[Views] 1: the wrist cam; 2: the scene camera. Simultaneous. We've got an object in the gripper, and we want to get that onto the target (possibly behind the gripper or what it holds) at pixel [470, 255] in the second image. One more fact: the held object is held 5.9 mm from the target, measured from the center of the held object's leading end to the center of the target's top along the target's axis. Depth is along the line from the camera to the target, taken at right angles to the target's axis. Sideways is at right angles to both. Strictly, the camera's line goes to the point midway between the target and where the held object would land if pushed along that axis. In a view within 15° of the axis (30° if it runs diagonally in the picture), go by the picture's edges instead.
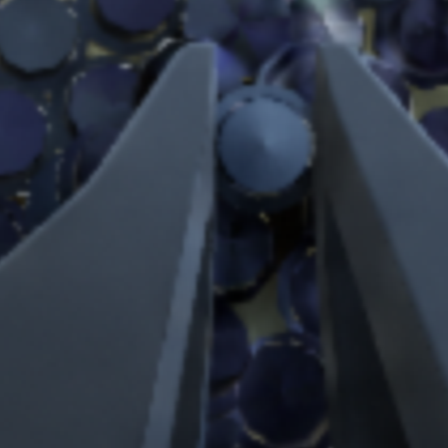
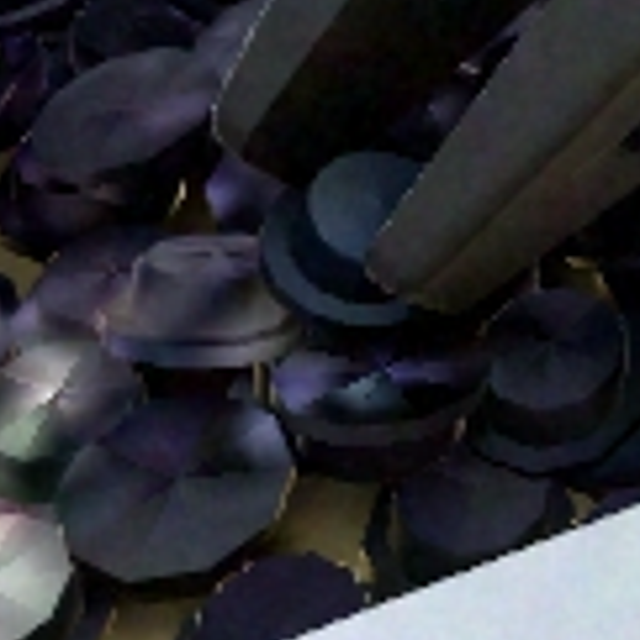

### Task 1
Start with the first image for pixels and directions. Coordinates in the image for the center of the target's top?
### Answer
[230, 241]
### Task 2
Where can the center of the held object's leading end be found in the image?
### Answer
[262, 148]
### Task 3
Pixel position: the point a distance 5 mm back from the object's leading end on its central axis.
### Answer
[264, 144]
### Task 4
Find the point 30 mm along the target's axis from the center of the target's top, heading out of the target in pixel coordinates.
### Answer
[319, 208]
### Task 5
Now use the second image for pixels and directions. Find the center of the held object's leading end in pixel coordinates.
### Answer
[360, 254]
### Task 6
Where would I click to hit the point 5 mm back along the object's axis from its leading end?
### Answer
[381, 204]
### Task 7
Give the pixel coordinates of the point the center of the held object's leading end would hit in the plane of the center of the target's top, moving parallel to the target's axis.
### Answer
[357, 317]
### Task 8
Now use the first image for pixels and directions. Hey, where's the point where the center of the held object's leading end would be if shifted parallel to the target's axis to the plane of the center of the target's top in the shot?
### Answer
[248, 157]
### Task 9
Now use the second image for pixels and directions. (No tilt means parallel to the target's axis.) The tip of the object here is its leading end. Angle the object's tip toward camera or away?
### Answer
toward
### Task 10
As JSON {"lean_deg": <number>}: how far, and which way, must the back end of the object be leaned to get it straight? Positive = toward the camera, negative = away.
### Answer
{"lean_deg": -5}
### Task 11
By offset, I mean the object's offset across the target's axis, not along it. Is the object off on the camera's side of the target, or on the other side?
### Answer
the camera's side
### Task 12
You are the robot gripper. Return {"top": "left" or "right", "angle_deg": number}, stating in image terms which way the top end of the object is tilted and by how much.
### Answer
{"top": "right", "angle_deg": 14}
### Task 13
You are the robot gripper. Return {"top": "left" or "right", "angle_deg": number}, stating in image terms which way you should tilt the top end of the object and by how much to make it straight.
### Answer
{"top": "left", "angle_deg": 14}
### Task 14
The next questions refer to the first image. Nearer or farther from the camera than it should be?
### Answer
farther
